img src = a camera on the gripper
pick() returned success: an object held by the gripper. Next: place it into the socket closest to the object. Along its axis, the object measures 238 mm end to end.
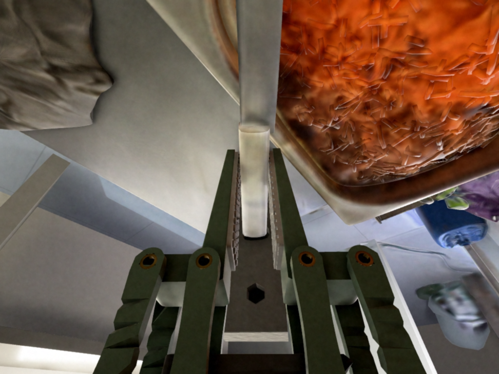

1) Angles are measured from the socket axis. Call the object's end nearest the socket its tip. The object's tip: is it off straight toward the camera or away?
Away, by 5.6°.
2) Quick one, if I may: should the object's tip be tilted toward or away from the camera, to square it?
Toward
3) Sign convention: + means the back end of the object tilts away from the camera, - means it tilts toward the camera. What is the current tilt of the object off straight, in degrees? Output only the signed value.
-5.6
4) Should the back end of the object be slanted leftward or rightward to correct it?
It should be slanted leftward.
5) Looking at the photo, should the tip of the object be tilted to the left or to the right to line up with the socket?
To the right.
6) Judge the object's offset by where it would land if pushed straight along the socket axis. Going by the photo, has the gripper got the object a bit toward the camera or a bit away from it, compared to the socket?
A bit toward the camera, 7.9 mm.
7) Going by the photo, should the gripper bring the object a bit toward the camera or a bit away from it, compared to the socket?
A bit away from the camera, 7.9 mm.
